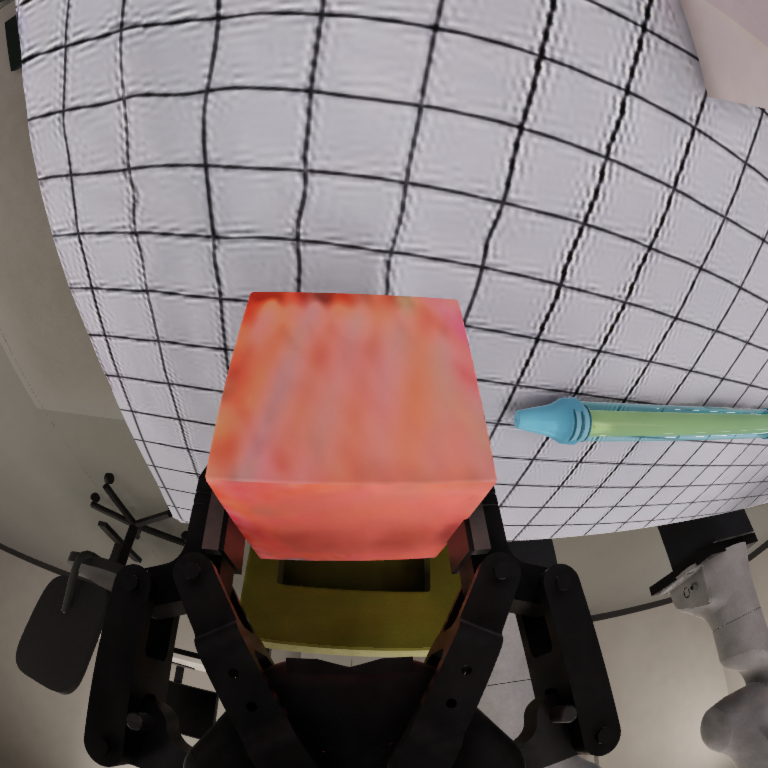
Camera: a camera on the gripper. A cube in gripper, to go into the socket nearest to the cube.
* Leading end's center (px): (345,482)
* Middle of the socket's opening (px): (355,522)
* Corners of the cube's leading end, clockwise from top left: (269,414), (420,416), (438,558), (253,559)
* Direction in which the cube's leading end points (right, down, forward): [-0.10, 0.65, 0.76]
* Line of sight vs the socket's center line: 28 deg
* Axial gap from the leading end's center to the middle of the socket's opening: 37.5 mm
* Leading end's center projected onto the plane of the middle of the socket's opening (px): (344,522)
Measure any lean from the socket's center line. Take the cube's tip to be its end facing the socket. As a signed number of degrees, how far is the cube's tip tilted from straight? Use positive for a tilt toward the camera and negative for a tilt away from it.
-7°
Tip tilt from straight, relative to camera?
7° away from the camera.
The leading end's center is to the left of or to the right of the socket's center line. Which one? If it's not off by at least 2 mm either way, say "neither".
Left
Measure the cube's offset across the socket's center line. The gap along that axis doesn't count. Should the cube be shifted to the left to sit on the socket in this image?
No
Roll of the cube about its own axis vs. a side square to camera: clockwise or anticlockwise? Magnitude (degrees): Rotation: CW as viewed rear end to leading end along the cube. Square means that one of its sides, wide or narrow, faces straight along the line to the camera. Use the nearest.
2 deg anticlockwise
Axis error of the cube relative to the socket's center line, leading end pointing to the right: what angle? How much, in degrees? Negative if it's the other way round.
-1
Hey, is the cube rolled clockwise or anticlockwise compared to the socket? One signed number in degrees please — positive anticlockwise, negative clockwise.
4
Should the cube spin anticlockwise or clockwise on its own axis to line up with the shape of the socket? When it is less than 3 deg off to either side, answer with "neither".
Clockwise
